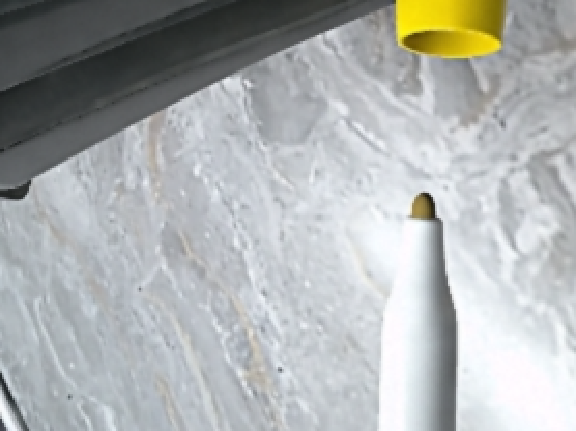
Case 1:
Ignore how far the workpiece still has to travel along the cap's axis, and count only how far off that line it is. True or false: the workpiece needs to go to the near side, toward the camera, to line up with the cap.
True
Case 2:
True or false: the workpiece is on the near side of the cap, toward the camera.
False
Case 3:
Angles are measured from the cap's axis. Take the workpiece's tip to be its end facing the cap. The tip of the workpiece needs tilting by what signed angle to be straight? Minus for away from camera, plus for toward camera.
-9°
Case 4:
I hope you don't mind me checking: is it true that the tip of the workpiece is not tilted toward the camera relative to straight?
No
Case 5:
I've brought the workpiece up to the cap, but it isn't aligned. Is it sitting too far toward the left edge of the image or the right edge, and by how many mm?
The left edge, 2.0 mm
